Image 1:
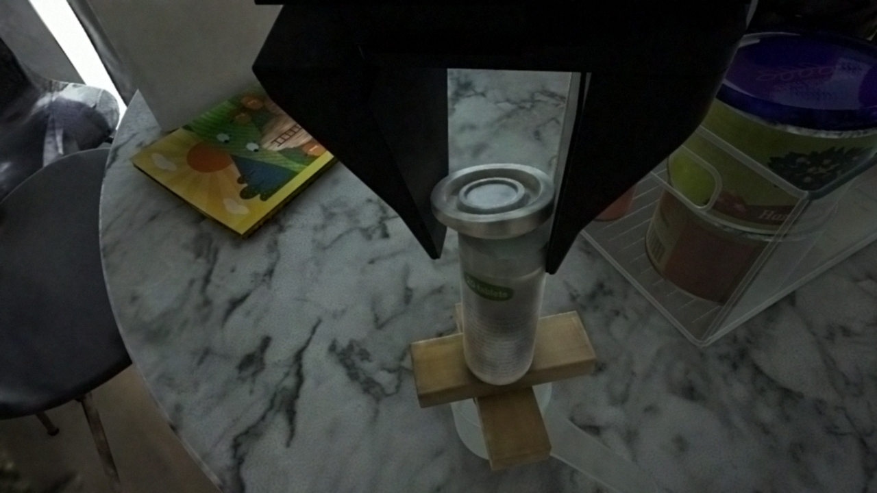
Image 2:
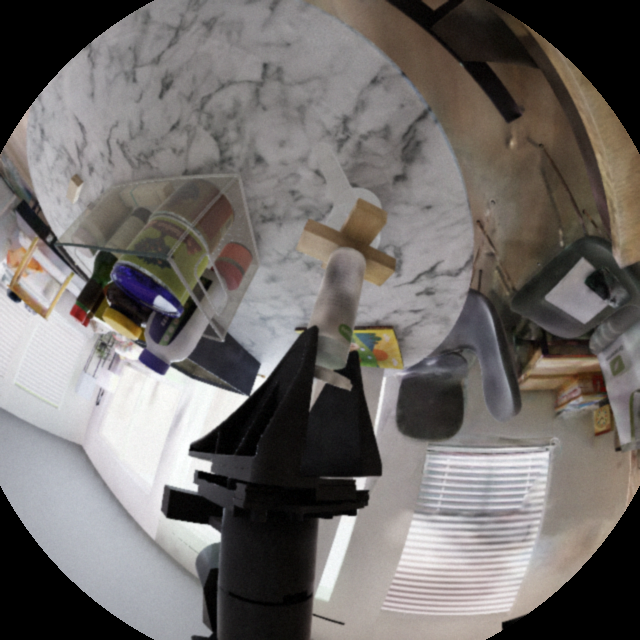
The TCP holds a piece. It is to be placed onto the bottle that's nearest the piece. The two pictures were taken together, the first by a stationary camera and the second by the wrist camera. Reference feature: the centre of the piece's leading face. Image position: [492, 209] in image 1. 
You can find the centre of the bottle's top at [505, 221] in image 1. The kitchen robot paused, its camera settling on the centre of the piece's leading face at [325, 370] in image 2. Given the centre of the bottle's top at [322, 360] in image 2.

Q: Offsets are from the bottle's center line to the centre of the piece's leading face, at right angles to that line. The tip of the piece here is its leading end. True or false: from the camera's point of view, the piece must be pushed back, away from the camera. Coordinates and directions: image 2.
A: False
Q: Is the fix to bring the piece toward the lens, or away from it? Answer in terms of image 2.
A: Toward the lens, 2 mm.
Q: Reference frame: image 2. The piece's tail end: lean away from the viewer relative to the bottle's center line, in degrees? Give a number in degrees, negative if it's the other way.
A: +11
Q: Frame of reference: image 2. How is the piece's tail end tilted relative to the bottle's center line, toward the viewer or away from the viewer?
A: Away
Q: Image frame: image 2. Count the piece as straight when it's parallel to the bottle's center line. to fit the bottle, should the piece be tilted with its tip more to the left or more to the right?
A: left
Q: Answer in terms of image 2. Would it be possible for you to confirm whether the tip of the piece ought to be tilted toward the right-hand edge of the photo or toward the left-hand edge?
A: It ought to be tilted toward the left-hand edge.
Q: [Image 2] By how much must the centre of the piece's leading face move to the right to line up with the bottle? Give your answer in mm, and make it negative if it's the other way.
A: -3
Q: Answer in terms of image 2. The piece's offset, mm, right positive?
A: 3 mm
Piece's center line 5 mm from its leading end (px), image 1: [492, 194]
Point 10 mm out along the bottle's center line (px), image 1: [506, 196]
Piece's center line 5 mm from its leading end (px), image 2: [322, 378]
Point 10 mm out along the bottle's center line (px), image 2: [318, 376]
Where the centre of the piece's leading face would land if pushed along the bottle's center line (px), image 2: [327, 362]
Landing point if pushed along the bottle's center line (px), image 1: [492, 221]
